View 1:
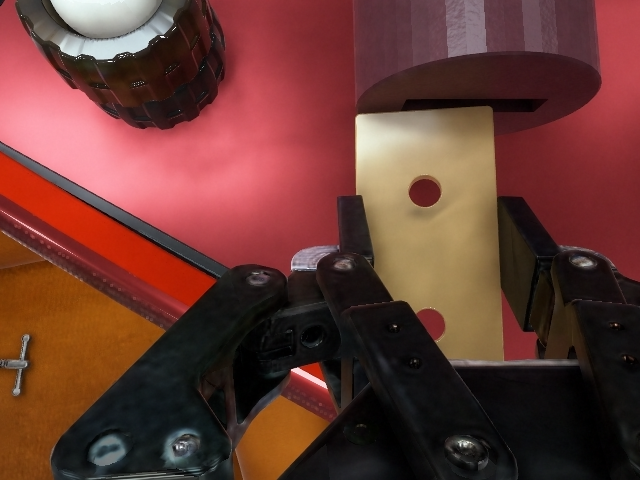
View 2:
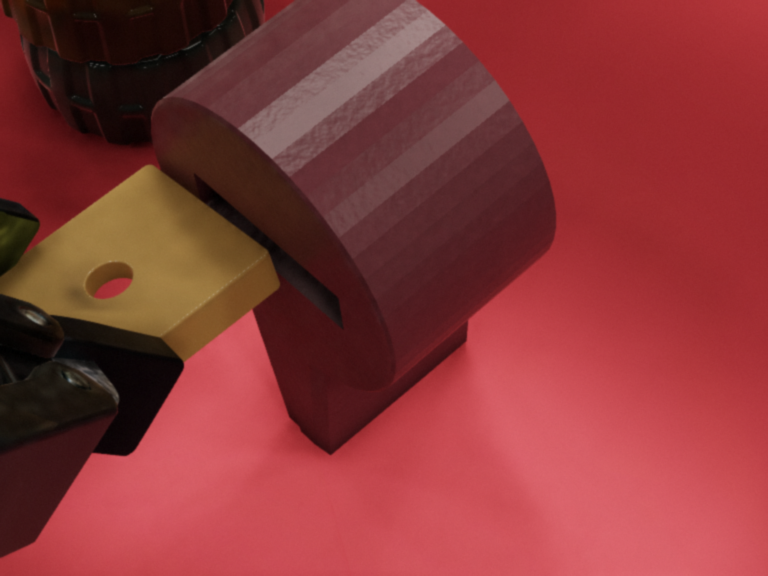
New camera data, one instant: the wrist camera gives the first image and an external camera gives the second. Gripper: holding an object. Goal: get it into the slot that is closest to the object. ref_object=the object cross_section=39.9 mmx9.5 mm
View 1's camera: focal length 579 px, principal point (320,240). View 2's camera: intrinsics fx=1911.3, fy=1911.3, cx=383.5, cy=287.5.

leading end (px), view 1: (422,114)
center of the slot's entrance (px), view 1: (472,105)
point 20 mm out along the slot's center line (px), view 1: (476,171)
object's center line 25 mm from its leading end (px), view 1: (424,196)
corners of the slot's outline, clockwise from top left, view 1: (406,99), (549,98), (533,112), (399,112)
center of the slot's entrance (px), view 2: (267,250)
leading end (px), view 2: (215,222)
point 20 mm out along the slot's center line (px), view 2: (187,313)
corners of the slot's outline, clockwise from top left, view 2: (193,171), (338,297), (343,330), (201,206)
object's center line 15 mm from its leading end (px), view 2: (155,267)
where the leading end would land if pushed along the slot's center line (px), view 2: (221,217)
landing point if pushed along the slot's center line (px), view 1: (422,109)
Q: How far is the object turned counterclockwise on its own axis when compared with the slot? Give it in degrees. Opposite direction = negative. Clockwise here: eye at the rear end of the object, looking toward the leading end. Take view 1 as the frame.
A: +12
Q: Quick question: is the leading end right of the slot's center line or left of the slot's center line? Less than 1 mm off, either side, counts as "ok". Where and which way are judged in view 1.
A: left
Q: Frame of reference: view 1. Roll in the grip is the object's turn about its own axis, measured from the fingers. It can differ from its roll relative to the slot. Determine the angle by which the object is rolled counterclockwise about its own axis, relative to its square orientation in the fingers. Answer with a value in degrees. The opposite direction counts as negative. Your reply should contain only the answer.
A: +10
